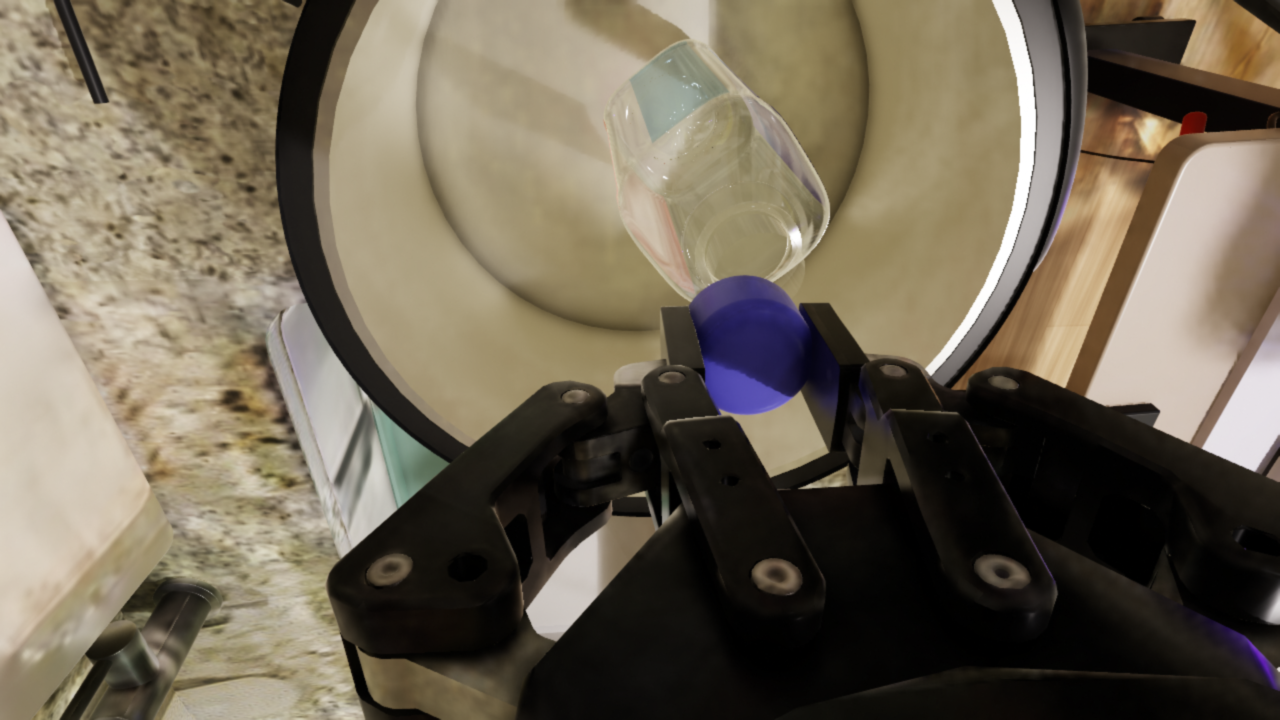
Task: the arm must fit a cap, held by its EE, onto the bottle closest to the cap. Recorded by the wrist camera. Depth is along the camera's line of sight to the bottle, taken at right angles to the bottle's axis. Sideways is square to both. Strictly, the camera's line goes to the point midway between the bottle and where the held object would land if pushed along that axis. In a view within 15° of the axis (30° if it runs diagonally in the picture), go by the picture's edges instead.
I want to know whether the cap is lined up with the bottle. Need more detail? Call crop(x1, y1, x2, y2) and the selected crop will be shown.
crop(600, 160, 840, 400)
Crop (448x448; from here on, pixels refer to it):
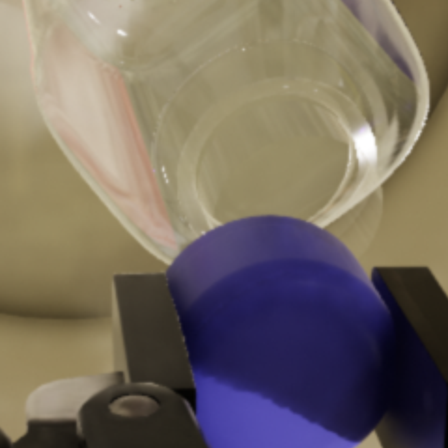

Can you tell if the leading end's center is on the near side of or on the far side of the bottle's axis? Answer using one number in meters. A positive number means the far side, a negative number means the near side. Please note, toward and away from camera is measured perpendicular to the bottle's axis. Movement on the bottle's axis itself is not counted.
0.0032

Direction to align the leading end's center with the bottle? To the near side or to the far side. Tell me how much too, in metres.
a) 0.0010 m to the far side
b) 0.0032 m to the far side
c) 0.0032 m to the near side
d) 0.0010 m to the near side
c

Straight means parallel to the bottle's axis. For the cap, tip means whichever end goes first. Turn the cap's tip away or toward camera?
toward
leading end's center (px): (259, 320)
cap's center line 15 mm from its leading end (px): (280, 366)
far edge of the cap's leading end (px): (302, 408)
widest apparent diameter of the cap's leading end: 225 px
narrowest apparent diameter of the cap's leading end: 200 px
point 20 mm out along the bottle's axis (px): (333, 283)
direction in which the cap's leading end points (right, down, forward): [-0.04, -0.44, 0.90]
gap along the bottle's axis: 0.0163 m
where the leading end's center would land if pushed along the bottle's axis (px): (237, 264)
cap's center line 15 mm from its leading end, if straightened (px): (284, 380)
